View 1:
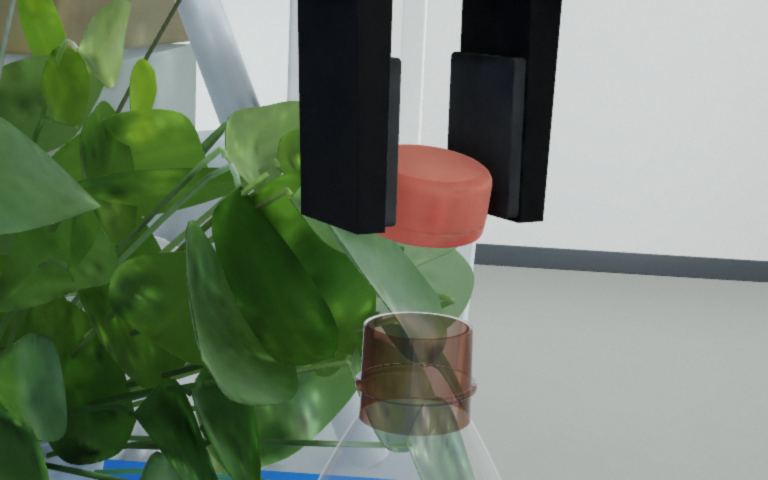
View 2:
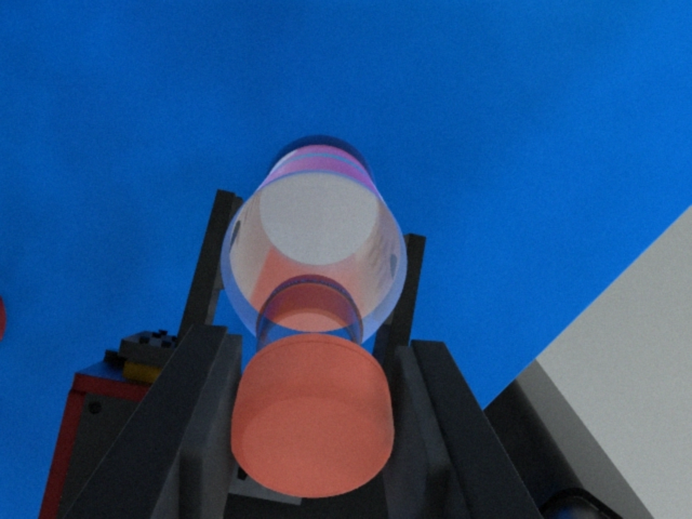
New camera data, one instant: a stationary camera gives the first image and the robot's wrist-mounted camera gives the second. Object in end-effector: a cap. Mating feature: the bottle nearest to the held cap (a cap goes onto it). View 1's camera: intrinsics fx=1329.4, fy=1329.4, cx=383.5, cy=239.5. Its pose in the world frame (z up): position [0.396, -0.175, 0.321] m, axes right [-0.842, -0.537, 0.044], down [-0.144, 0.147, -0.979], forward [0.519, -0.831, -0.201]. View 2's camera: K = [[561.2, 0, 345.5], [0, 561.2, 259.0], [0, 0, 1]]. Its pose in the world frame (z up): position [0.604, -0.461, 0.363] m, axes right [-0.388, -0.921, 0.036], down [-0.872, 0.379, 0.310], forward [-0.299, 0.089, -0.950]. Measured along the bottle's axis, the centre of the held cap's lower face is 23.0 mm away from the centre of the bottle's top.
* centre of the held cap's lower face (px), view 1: (419, 223)
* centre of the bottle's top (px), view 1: (418, 325)
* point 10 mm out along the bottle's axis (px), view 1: (420, 283)
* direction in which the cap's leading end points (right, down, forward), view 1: [-0.13, 0.92, 0.37]
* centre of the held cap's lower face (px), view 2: (314, 390)
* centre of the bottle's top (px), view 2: (308, 355)
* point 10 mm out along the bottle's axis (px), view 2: (306, 376)
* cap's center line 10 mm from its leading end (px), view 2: (312, 427)
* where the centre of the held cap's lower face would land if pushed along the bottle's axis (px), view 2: (316, 339)
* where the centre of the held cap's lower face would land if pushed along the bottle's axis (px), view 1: (414, 319)

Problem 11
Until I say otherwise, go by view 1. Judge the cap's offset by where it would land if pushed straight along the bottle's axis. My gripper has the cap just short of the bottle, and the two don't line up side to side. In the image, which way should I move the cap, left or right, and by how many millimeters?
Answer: Right, 1 mm

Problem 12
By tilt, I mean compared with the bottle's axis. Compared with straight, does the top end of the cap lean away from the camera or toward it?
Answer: toward

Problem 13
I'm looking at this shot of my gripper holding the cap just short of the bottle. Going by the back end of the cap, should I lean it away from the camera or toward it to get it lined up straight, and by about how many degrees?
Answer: Away from the camera, 10°

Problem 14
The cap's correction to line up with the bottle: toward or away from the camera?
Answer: Toward

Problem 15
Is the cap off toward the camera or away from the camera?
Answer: away from the camera

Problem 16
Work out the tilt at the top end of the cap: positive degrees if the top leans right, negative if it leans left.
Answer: +6°

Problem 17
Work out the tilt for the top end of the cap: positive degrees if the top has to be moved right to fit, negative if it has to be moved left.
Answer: -6°

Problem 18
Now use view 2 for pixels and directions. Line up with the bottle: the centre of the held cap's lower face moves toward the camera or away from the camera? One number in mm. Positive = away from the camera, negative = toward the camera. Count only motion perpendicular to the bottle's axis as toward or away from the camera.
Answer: 4

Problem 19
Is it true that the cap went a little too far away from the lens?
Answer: No
